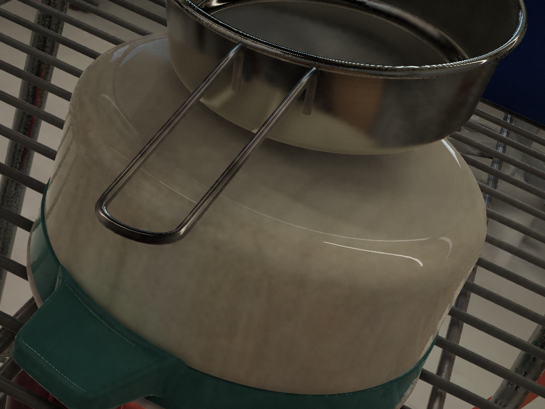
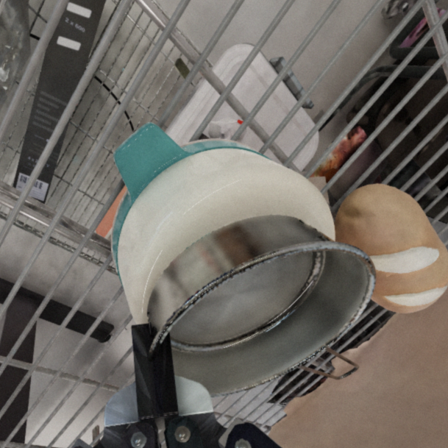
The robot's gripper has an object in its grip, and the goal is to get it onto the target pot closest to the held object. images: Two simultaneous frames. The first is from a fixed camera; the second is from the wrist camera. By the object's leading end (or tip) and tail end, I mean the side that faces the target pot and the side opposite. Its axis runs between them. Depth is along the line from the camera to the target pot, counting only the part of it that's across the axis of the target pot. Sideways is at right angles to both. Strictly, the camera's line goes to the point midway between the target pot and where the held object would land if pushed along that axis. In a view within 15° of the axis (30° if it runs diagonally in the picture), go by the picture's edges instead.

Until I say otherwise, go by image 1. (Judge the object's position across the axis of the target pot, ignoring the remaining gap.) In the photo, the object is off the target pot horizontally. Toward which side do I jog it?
The left side
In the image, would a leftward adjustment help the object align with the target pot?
Yes
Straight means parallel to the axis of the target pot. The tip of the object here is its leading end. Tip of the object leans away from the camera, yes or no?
Yes
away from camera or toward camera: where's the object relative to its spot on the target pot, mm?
away from camera, 14 mm
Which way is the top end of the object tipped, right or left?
It's tipped left.
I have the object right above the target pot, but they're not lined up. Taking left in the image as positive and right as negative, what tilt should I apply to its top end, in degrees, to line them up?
-9.1°
